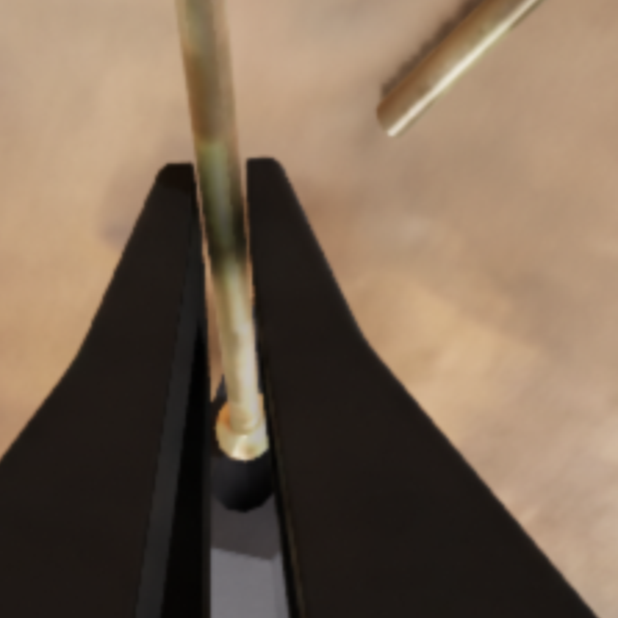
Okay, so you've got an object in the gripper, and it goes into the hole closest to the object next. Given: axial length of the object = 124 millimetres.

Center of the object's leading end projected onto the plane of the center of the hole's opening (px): (248,453)
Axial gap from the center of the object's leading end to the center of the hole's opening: 6 mm
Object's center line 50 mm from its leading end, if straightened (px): (222,186)
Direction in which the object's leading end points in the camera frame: [0.04, 0.58, 0.81]
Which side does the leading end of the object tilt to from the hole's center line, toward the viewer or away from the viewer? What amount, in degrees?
Away, 13 degrees
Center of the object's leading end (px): (246,428)
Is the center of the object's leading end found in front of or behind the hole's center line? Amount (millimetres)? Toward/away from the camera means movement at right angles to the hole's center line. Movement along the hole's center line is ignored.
Behind, 4 mm
